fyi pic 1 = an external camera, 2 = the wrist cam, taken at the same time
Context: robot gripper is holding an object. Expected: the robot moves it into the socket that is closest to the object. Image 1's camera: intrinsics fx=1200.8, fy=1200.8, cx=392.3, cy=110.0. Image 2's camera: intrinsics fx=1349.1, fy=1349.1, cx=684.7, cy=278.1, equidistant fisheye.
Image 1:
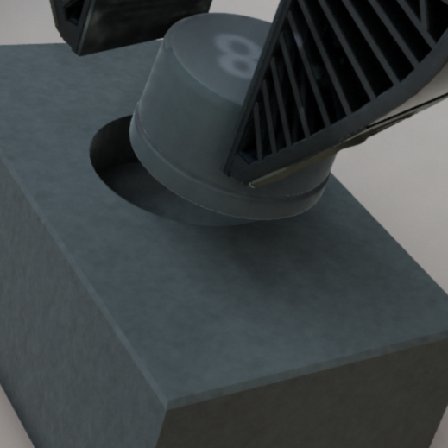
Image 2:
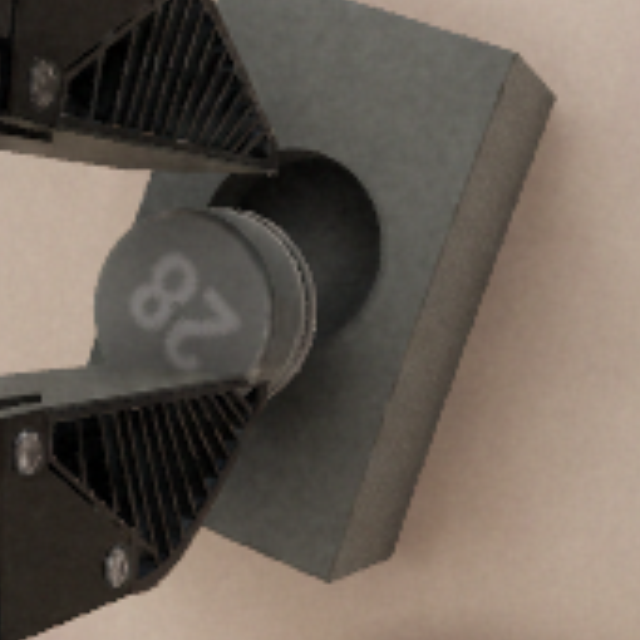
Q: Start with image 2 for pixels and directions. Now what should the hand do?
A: Tilt the object's tail end 4° toward the top of the picture, pivoting on its leading end. Shift the object 11.1 mm toward the top of the picture and 4.1 mm to the near side. Then slide it straight in.
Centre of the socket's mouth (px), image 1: (190, 166)
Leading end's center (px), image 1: (228, 156)
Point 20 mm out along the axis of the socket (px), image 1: (219, 59)
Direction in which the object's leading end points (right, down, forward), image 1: [-0.37, 0.81, 0.46]
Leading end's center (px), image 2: (225, 308)
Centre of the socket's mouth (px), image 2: (286, 248)
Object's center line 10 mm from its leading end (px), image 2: (199, 310)
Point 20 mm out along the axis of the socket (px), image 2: (236, 235)
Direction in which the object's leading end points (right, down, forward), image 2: [0.07, 0.00, 1.00]
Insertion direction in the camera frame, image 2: [0.09, 0.08, 0.99]
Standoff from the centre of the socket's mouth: 9.9 mm
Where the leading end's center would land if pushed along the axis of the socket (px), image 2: (250, 312)
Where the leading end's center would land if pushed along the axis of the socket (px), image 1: (213, 209)
